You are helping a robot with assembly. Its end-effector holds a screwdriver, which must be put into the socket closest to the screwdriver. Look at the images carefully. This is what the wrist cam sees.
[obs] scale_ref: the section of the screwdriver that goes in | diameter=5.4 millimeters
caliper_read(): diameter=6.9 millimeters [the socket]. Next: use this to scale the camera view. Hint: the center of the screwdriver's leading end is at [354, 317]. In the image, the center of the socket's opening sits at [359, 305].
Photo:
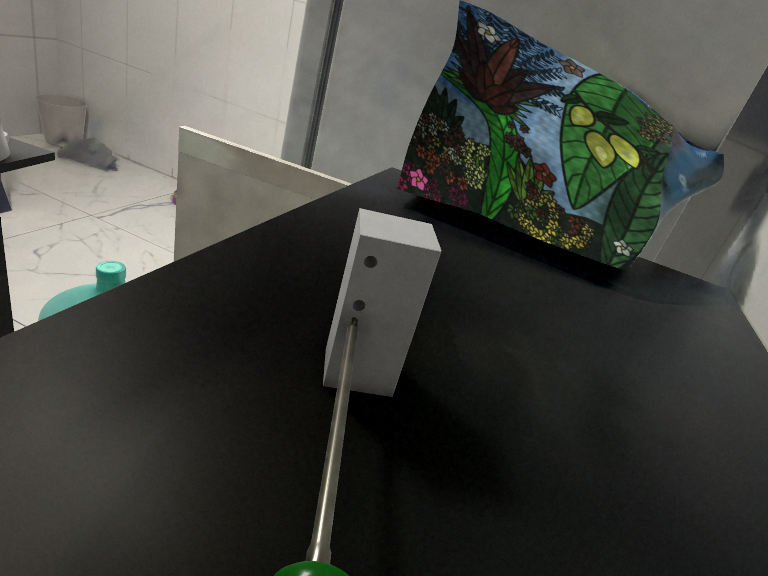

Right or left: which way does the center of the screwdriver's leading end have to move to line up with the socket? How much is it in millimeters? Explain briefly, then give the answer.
Leading end at [354, 317], socket at [359, 305]
Gap along the axis ≈ 2.2 mm
Pushed straight in, it lands at [354, 315]
Its miss has a component of 4.9 px left
Scale that way ≈ 1.86 px/mm
Offset = 4.9 / 1.86 = 2.6 mm
Answer: right, 2.6 mm
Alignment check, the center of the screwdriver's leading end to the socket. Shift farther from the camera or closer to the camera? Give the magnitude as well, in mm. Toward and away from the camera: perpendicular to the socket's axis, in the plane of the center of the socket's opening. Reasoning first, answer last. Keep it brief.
Leading end at [354, 317], socket at [359, 305]
Gap along the axis ≈ 2.2 mm
Pushed straight in, it lands at [354, 315]
Its miss has a component of 10.0 px farther from the camera
Scale that way ≈ 1.58 px/mm
Offset = 10.0 / 1.58 = 6.3 mm
Answer: closer, 6.3 mm
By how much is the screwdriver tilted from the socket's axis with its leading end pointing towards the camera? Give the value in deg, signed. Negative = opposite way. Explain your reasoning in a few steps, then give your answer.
If it were straight, the screwdriver would be seen about 33° from end-on
It's seen about 28° from end-on
Its back end leans 33 - 28 = 5° closer to the camera, so its leading end points farther from the camera
Answer: -5
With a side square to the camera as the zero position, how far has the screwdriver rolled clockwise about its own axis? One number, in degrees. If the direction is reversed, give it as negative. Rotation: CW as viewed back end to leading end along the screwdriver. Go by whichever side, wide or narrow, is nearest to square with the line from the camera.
3
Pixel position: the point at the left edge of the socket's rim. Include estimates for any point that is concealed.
[352, 305]
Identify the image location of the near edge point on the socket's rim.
[358, 299]
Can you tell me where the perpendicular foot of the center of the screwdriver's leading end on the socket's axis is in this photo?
[359, 307]
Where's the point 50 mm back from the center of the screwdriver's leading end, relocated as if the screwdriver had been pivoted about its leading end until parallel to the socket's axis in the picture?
[354, 378]
